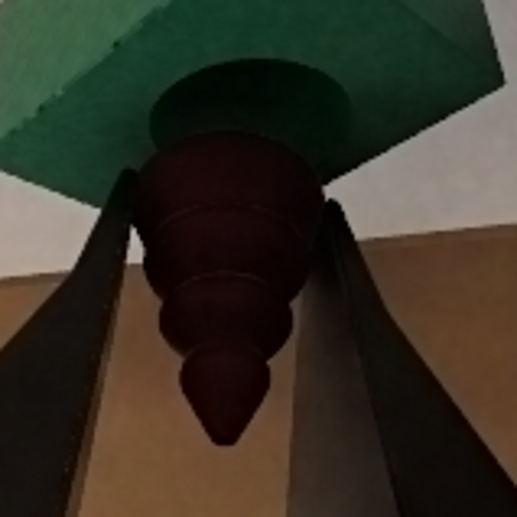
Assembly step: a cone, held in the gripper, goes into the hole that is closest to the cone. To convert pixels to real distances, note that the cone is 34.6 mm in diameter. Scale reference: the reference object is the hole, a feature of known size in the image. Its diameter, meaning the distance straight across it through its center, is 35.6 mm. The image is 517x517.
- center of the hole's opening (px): (251, 126)
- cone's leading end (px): (227, 182)
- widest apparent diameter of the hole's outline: 205 px
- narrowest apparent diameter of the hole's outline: 122 px
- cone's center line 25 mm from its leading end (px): (226, 291)
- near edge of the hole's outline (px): (248, 58)
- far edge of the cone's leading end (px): (231, 235)
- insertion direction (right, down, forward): [-0.07, -0.85, 0.52]
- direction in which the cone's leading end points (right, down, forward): [-0.01, -0.72, 0.70]
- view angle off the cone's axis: 45°
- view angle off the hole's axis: 54°
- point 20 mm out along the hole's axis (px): (259, 226)
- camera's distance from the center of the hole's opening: 14.9 cm
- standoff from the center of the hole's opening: 4.4 mm
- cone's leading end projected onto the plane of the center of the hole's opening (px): (226, 162)
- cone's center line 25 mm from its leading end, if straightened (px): (235, 308)
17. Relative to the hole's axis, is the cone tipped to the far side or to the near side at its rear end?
near side
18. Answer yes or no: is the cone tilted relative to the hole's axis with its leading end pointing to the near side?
no
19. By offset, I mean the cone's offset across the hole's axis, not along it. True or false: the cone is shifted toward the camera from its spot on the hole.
False
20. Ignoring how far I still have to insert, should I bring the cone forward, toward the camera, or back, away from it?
I should bring it forward.
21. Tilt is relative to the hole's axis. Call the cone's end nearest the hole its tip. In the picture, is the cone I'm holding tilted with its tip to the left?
No
